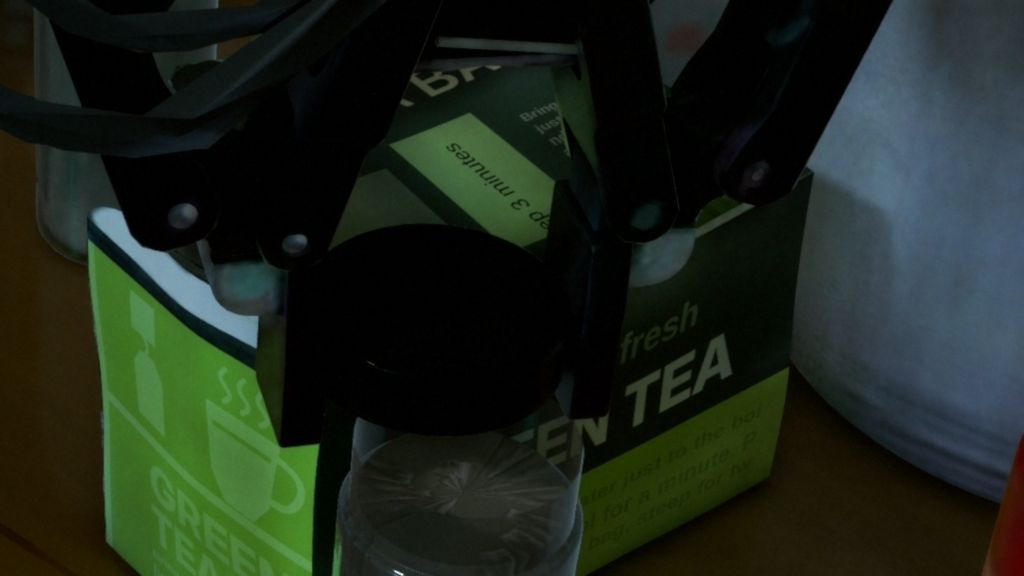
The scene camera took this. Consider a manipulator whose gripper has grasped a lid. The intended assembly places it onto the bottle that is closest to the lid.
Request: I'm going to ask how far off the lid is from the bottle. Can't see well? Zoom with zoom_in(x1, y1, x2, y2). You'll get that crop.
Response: zoom_in(170, 36, 710, 576)
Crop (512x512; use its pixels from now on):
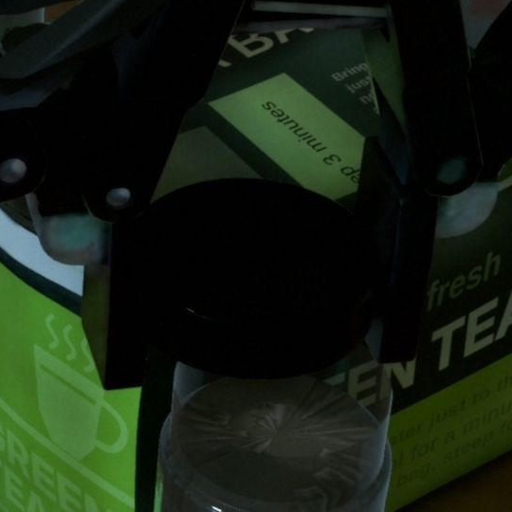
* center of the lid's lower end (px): x=248, y=301
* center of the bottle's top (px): x=277, y=434
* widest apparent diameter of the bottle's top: 202 px
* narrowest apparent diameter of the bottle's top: 131 px
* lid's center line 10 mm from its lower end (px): x=253, y=257
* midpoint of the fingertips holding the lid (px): x=246, y=348
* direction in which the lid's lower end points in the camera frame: [-0.10, 0.81, 0.58]
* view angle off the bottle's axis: 49 degrees
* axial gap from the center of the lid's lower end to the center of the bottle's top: 2.21 cm
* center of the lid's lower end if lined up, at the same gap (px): x=288, y=340
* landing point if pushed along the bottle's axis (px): x=239, y=395
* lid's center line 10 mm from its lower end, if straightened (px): x=253, y=257

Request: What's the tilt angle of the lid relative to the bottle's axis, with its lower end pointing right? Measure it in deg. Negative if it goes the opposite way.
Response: 0

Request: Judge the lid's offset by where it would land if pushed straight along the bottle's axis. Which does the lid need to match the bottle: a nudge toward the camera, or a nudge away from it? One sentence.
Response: It needs a nudge toward the camera.

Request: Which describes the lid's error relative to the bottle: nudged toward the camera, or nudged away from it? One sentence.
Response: It's nudged away from the camera.
